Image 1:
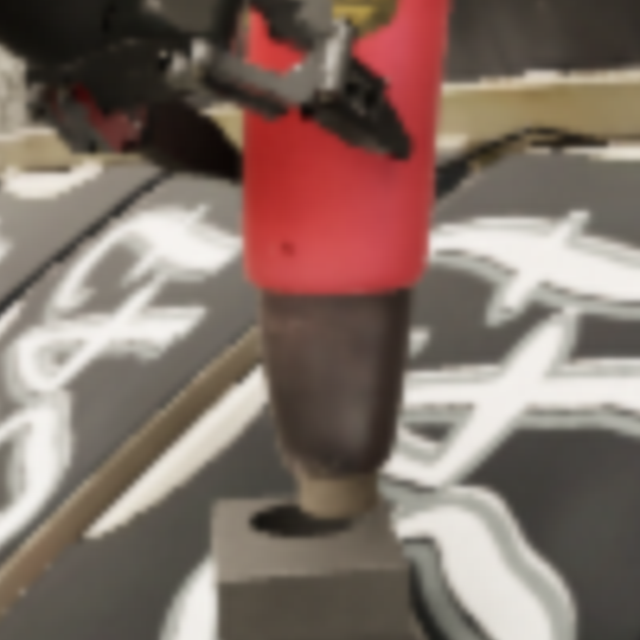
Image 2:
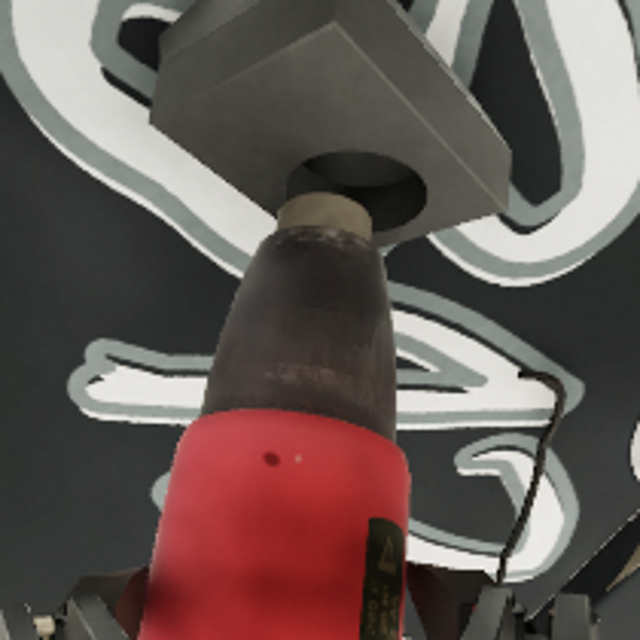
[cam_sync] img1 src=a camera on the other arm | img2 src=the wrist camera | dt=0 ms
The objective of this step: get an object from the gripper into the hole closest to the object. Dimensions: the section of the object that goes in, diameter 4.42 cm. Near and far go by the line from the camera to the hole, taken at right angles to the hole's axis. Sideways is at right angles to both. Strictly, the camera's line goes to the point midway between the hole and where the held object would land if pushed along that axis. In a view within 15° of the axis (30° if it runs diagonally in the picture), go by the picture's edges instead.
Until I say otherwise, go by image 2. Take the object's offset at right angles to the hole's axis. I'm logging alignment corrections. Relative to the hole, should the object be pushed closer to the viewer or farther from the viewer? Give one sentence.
It should be pushed closer to the viewer.

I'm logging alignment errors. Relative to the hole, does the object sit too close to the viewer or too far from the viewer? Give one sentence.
It sits too far from the viewer.

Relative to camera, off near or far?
Far

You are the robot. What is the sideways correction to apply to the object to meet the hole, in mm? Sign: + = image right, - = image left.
+9.0 mm
